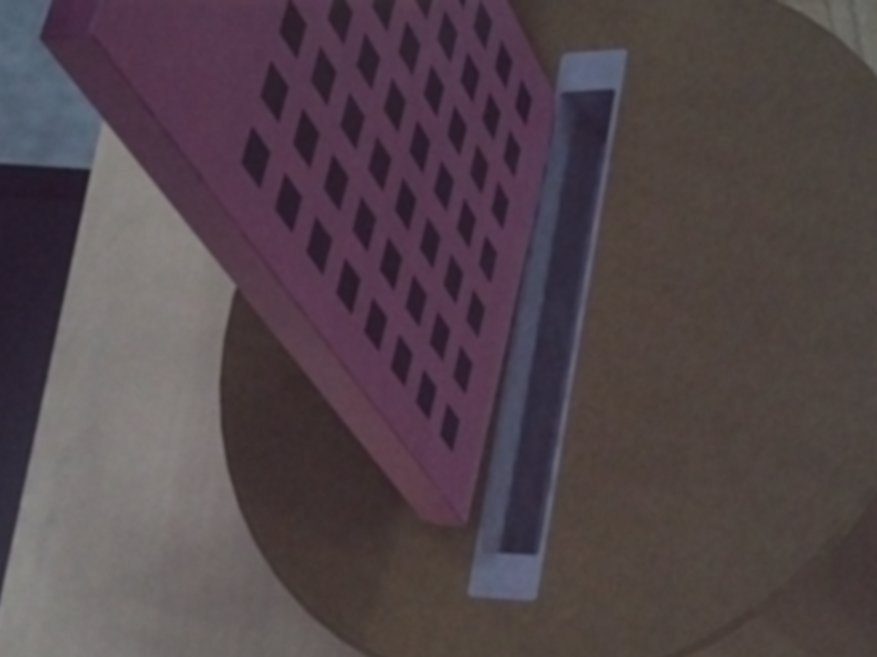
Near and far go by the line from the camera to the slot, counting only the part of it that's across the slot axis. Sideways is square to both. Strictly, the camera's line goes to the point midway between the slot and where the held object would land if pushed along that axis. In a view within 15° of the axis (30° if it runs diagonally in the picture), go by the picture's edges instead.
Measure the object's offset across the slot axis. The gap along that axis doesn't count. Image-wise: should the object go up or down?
Up
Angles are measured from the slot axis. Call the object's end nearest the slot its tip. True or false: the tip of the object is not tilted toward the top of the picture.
True
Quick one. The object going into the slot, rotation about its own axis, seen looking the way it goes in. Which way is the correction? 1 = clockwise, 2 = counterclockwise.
1
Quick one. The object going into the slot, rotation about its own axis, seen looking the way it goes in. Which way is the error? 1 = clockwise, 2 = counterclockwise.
2
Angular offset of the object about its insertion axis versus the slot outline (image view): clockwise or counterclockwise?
counterclockwise
